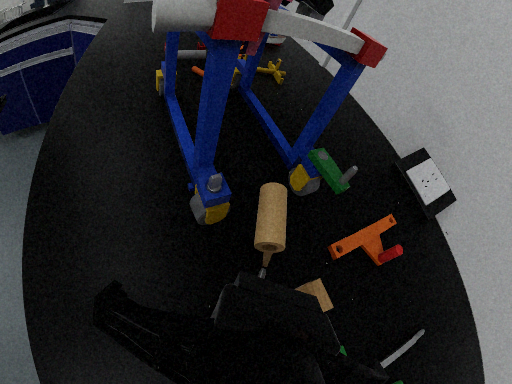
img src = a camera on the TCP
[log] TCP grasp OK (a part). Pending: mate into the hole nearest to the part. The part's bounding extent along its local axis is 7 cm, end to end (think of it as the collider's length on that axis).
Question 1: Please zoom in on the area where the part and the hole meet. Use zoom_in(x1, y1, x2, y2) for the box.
zoom_in(220, 210, 320, 310)
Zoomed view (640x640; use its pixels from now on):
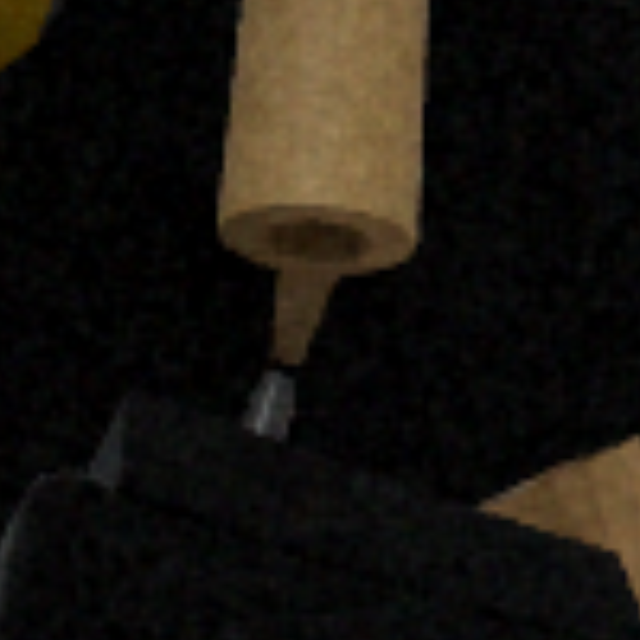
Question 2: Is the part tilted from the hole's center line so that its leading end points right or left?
Right
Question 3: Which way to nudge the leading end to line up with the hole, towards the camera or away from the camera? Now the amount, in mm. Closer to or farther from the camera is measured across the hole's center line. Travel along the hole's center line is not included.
Hard to tell from this view: somewhere between 9 mm towards and 2 mm away. I'd look again from closer, or from another side.
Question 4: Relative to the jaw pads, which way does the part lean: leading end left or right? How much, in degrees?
Unclear from this view: somewhere between 20° left and 16° right. A closer look or another angle would help.
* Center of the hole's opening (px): (316, 241)
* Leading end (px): (279, 376)
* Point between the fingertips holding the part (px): (229, 538)
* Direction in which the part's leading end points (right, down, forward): [0.30, -0.76, 0.57]
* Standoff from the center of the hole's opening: 18 mm
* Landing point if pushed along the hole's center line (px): (291, 253)
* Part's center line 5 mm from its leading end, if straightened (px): (276, 411)
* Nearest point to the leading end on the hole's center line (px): (305, 367)
